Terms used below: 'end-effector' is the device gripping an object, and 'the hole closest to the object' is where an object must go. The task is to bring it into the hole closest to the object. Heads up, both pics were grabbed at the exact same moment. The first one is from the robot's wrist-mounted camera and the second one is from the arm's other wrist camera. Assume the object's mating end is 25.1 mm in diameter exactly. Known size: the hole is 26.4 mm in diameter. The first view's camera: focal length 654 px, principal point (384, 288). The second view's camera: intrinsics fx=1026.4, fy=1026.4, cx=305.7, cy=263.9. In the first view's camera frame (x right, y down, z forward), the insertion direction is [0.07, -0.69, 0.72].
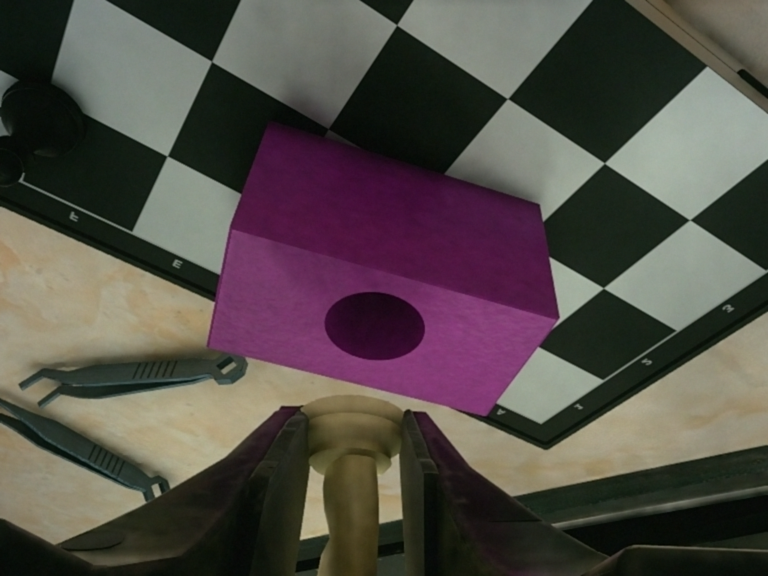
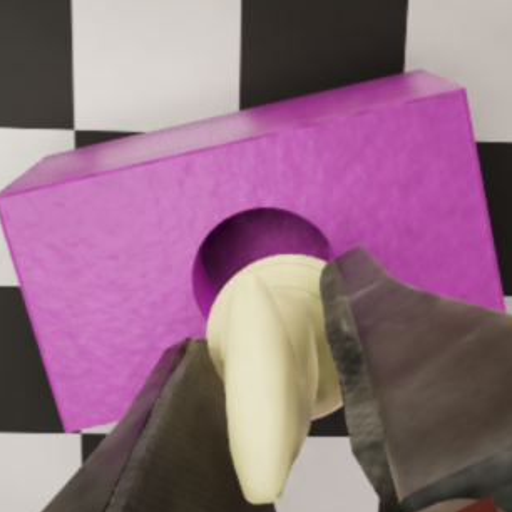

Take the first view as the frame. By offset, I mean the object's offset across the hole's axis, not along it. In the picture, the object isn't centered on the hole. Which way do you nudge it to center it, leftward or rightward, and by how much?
Rightward, 3.0 mm

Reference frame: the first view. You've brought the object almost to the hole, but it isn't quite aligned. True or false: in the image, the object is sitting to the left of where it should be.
True

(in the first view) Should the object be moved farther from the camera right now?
Yes

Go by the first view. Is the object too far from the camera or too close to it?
Too close to the camera, by 2.1 mm.

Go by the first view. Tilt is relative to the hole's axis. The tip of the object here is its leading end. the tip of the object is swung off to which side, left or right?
left

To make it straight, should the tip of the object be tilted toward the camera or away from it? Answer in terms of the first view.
The tip should be tilted 11° away from the camera.

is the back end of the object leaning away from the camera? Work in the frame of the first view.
yes

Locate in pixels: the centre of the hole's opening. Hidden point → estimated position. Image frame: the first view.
(374, 328)

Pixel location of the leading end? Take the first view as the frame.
(352, 417)

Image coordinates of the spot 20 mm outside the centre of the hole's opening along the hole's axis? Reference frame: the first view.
(368, 389)

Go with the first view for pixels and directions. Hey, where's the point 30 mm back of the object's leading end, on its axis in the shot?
(346, 557)

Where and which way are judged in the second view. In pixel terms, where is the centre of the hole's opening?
(265, 279)

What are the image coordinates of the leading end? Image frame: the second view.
(292, 336)

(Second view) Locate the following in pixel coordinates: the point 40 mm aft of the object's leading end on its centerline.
(253, 401)

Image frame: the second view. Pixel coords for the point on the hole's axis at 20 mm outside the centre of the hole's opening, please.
(267, 313)

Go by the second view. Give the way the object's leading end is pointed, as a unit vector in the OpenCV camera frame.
[0.10, -0.12, 0.99]

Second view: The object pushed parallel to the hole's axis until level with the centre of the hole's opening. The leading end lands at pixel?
(286, 282)

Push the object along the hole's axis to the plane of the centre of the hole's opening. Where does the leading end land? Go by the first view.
(363, 321)

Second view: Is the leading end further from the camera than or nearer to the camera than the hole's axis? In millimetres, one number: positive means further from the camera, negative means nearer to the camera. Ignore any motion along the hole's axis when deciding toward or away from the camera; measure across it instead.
0.9
